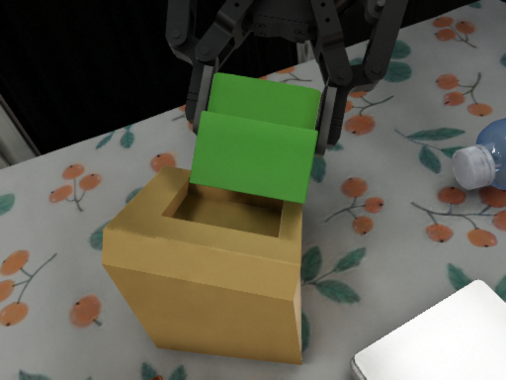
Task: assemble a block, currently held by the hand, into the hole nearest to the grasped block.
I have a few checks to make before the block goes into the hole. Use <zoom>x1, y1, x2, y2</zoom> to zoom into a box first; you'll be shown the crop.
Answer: <zoom>120, 60, 390, 330</zoom>
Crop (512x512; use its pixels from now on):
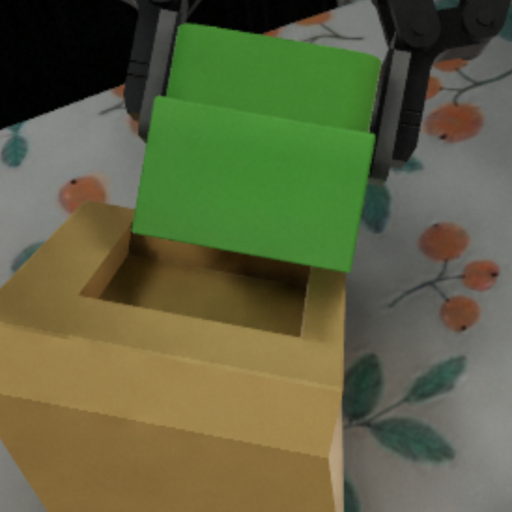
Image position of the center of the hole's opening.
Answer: [207, 273]
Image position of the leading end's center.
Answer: [247, 249]
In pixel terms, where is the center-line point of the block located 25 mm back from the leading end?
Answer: [261, 169]
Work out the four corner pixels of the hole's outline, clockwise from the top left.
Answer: [131, 222], [312, 255], [302, 338], [77, 295]
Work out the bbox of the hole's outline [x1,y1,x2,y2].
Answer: [77, 222, 312, 338]
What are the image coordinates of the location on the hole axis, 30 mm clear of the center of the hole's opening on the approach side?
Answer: [220, 184]
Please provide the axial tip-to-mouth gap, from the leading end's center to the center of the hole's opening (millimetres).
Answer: 12.6 mm
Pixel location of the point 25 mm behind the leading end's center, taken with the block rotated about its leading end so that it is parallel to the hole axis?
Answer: [260, 172]
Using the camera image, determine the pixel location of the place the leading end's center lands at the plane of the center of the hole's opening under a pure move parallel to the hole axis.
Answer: [241, 286]
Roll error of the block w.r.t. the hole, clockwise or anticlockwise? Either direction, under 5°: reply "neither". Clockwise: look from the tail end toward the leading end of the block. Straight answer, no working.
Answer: neither
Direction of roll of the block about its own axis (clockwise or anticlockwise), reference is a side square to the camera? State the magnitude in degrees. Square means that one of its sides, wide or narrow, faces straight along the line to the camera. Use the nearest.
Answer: Clockwise, 4°
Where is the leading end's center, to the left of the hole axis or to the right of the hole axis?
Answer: Right
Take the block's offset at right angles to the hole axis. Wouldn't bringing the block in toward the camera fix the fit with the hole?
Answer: No
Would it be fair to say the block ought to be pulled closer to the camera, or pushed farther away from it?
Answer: pushed
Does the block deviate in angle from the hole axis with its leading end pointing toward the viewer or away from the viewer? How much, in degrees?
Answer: Toward, 18°
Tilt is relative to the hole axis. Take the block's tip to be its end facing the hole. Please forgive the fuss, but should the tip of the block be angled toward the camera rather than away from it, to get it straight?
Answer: No
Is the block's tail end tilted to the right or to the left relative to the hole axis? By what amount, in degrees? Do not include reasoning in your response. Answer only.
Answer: Right, 1°
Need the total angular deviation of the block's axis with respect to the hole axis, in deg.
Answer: 18°
